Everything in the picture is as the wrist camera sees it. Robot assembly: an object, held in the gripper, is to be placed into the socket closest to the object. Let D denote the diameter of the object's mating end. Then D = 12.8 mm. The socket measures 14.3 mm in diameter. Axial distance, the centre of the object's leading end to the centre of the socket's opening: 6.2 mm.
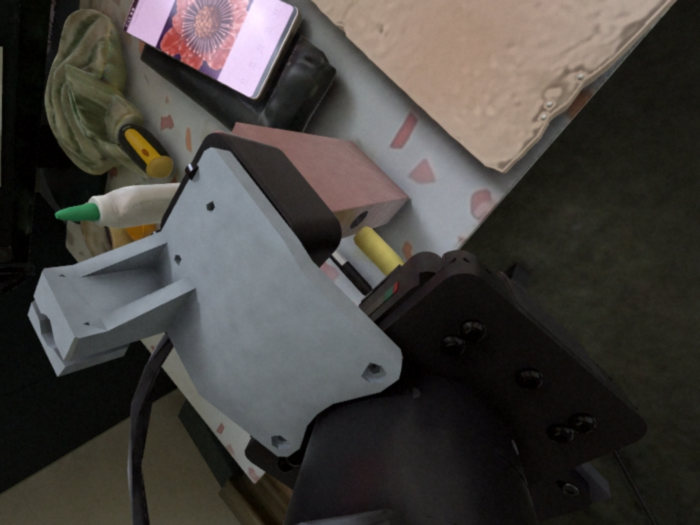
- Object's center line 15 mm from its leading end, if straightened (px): [378, 251]

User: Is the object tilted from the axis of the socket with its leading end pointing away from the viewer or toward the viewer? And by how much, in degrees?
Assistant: 5 deg toward

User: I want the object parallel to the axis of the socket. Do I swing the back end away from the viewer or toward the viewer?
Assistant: Toward
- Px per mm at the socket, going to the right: 1.8

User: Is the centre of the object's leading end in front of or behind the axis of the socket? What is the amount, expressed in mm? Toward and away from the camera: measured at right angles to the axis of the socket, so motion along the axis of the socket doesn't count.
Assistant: 3 mm in front
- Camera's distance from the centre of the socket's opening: 18.9 cm
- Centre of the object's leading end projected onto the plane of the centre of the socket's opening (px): [352, 224]
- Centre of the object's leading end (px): [359, 232]
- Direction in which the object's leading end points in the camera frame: [-0.68, -0.72, 0.11]
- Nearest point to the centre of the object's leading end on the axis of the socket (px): [366, 227]
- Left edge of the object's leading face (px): [352, 239]
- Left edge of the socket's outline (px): [349, 228]
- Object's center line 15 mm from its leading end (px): [378, 251]
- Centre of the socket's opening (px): [358, 219]
